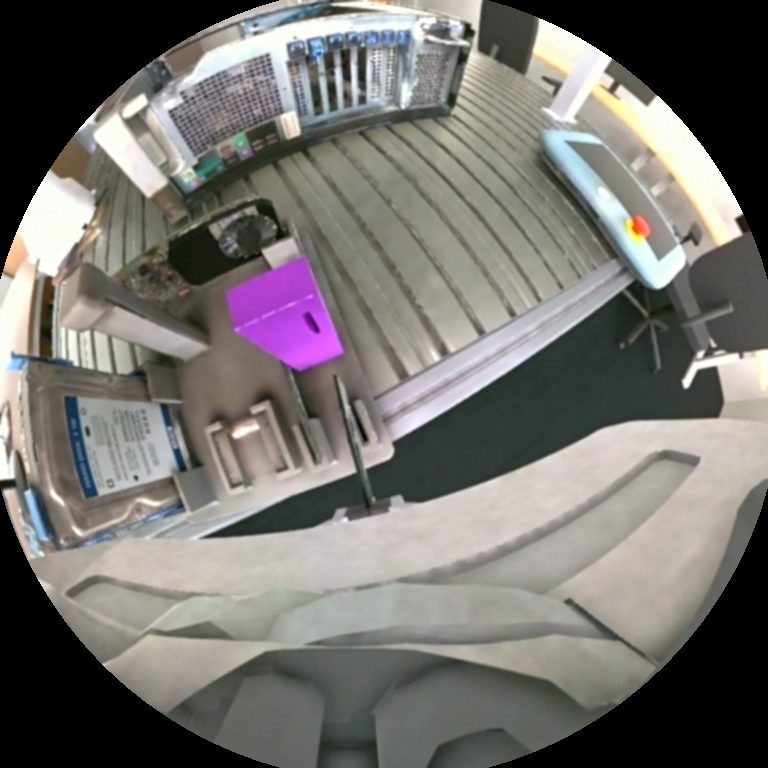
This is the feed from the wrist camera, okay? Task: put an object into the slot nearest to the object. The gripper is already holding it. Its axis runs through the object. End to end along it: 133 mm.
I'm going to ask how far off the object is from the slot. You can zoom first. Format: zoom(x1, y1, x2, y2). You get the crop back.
zoom(200, 250, 500, 550)
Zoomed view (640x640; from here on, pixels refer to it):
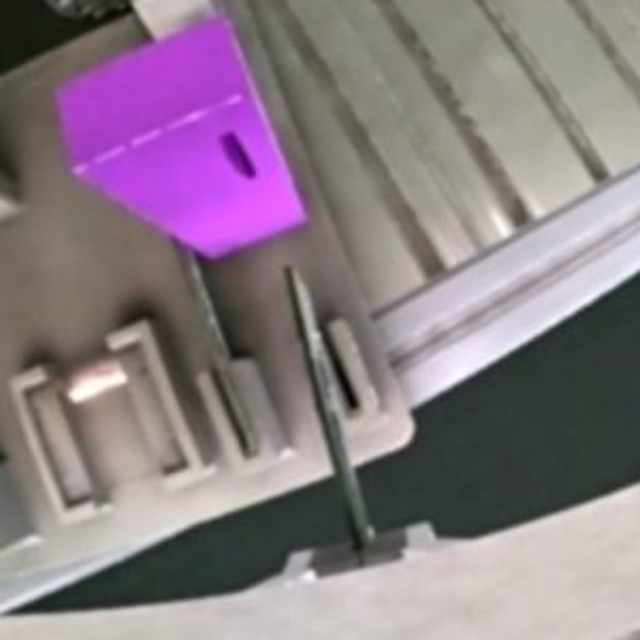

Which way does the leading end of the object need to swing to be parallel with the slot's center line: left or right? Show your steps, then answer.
Leading end at (296, 277)
50 mm back along its center line: (350, 491)
If it were straight, that would be at (379, 480)
The difference has a component of 31.2 px left
At about 4.4 px/mm, that's 31.2 / 4.4 = 7.1 mm
Its rear end leans asin(7.1 / 50) = 8° that way, so its leading end points right
=> Left

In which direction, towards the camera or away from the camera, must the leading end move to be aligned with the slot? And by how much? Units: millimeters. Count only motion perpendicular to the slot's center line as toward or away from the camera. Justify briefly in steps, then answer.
Leading end at (296, 277), slot at (239, 159)
Gap along the axis ≈ 30.7 mm
Pushed straight in, it lands at (251, 159)
Its miss has a component of 4.9 px away from the camera
Scale that way ≈ 1.54 px/mm
Offset = 4.9 / 1.54 = 3.2 mm
=> 3.2 mm towards

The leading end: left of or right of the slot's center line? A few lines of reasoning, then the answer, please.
Leading end at (296, 277), slot at (239, 159)
Gap along the axis ≈ 30.7 mm
Pushed straight in, it lands at (251, 159)
Its miss has a component of 11.8 px right
Scale that way ≈ 4.21 px/mm
Offset = 11.8 / 4.21 = 2.8 mm
=> Right

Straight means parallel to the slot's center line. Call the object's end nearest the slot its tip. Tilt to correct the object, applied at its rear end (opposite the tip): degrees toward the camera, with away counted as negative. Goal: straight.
-2°

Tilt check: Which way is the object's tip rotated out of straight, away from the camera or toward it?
The tip is rotated 2° away from the camera.
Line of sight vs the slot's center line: 68°
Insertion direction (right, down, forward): [-0.38, -0.92, 0.08]
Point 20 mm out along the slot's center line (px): (267, 236)
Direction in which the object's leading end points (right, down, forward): [-0.25, -0.96, 0.13]
